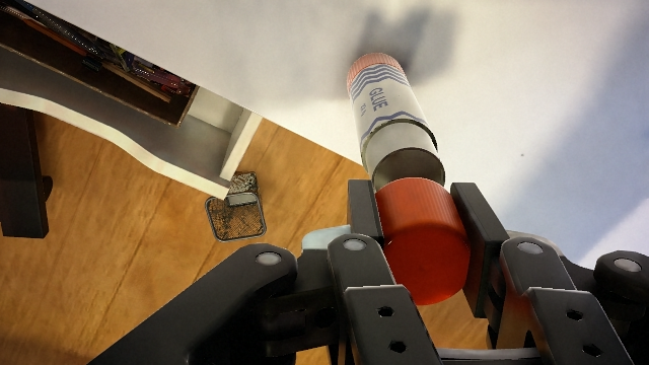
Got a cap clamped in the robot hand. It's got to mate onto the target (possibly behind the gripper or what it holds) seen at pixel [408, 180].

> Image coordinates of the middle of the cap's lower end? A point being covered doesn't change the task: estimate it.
(409, 217)
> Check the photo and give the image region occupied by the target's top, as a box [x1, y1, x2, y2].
[371, 147, 445, 212]
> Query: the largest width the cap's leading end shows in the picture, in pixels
93 px
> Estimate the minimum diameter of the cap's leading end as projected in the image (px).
77 px
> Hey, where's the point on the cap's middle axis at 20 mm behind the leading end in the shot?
(420, 257)
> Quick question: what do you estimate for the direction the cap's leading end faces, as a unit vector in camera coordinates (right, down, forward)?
[-0.01, -0.47, 0.88]
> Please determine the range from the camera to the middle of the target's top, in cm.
18.2 cm
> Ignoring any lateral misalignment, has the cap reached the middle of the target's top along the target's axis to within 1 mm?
No
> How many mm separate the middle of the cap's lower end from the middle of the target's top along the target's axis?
16 mm
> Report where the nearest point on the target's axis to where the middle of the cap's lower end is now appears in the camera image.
(417, 207)
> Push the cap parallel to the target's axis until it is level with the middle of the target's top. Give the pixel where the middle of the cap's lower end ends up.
(401, 190)
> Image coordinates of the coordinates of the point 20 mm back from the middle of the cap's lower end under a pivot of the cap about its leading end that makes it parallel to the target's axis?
(422, 258)
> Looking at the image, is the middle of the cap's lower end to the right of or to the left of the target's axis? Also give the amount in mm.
Left, 3 mm
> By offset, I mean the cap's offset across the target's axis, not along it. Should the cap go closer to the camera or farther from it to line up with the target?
Closer
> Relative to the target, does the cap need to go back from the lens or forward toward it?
Forward toward the lens, 3 mm.
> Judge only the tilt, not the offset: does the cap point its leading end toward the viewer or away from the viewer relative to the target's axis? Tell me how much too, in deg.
Away, 1 degree
